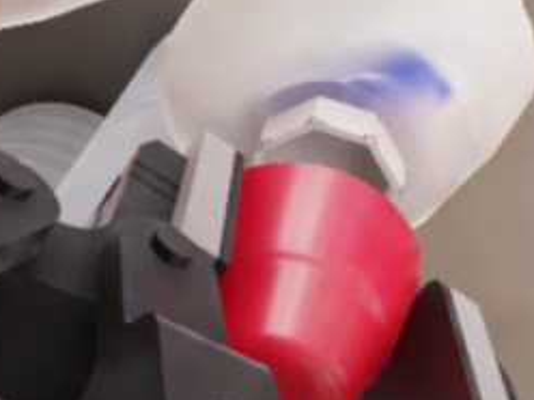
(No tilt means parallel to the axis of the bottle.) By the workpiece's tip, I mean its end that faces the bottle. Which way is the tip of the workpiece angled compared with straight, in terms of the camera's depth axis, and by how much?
Toward the camera, 11°
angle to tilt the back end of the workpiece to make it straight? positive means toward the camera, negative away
+11°
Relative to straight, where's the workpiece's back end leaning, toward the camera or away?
It's leaning away from the camera.
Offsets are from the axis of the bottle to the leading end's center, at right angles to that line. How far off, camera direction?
8 mm too close to the camera.
